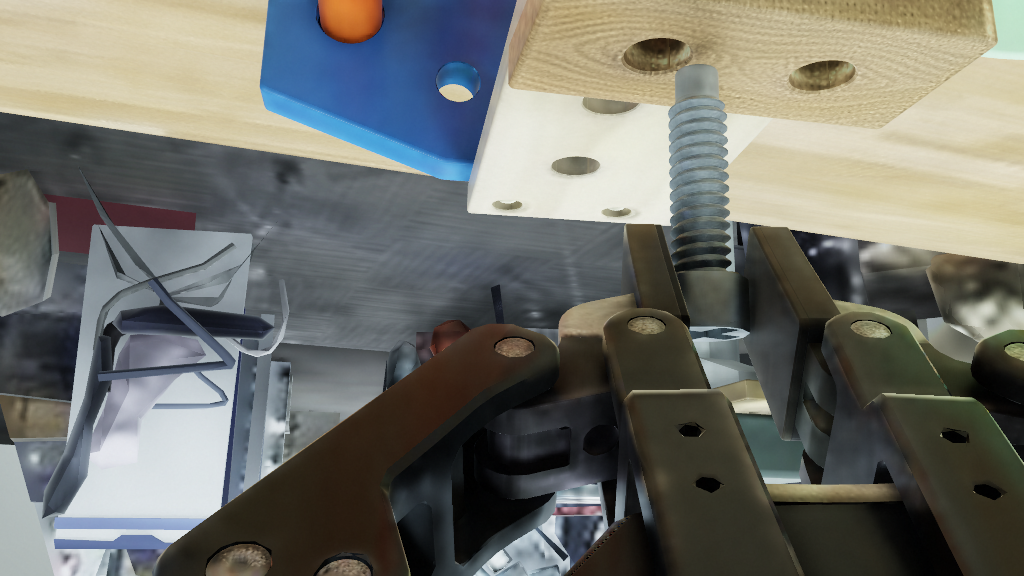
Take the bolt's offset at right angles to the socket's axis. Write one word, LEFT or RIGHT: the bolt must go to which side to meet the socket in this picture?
LEFT
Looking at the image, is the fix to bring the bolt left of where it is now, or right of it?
The fix is to bring it left.
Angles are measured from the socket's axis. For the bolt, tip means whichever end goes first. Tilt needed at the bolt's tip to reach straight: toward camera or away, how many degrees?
Away, 3.2°
